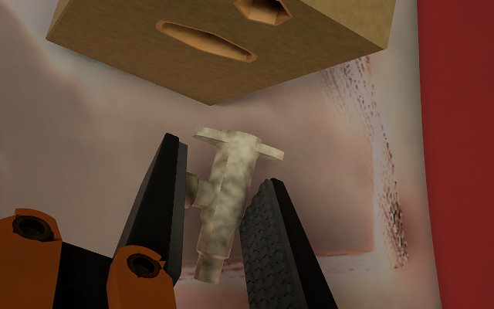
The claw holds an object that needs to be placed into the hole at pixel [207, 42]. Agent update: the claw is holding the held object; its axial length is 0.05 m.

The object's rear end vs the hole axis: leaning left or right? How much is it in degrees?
0°
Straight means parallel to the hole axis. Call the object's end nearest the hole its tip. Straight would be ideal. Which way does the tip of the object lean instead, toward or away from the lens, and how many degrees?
Toward the lens, 2°
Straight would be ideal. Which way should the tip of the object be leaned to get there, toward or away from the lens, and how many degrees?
Away from the lens, 2°
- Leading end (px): [240, 136]
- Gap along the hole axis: 30.6 mm
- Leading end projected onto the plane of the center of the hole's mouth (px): [260, 55]
